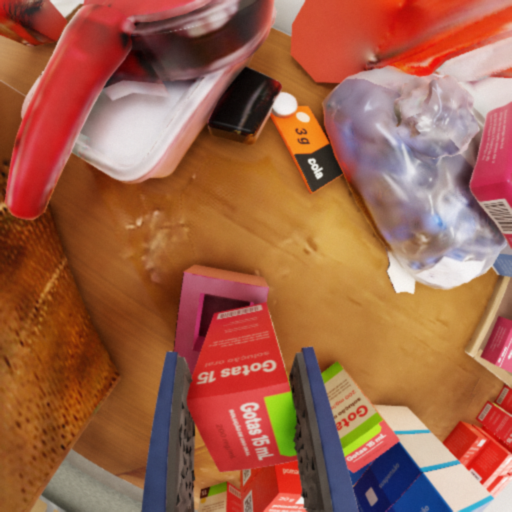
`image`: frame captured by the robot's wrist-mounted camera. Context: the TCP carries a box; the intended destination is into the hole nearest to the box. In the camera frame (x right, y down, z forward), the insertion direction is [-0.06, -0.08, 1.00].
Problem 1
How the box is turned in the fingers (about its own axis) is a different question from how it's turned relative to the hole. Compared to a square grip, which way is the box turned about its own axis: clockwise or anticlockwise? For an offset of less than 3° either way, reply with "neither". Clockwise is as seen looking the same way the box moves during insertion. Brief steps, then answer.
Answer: Across its leading end, its midline runs from (221, 341) to (272, 330)
Square in the fingers, that would run from (221, 336) to (273, 335)
So it's rolled about 11° anticlockwise
So: anticlockwise
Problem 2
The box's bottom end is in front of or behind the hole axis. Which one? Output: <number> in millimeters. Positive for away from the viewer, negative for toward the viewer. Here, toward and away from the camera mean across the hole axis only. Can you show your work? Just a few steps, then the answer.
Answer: Leading end at (247, 336), hole at (222, 327)
Gap along the axis ≈ 1.5 mm
Pushed straight in, it lands at (247, 335)
Its miss has a component of 5.9 px away from the viewer
Scale that way ≈ 1.45 px/mm
Offset = 5.9 / 1.45 = 4.1 mm
So: 4.1
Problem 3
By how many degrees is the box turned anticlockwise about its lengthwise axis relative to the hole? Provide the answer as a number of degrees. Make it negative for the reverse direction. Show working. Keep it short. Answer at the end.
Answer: Across its leading end, its midline runs from (221, 341) to (272, 330)
Matched to the hole, that would run from (221, 331) to (272, 340)
So it's rolled about 23° anticlockwise
So: 23
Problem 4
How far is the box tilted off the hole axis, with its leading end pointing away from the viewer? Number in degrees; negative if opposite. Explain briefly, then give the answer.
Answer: If it were straight, the box would be seen about 22° from end-on
It's seen about 24° from end-on
Its rear end leans 24 - 22 = 2° away from the viewer, so its leading end points toward the viewer
So: -2
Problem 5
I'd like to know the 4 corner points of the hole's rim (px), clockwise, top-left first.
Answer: (200, 292), (254, 302), (242, 359), (192, 350)
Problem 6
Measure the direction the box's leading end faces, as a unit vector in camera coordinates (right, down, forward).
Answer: [-0.04, -0.10, 0.99]
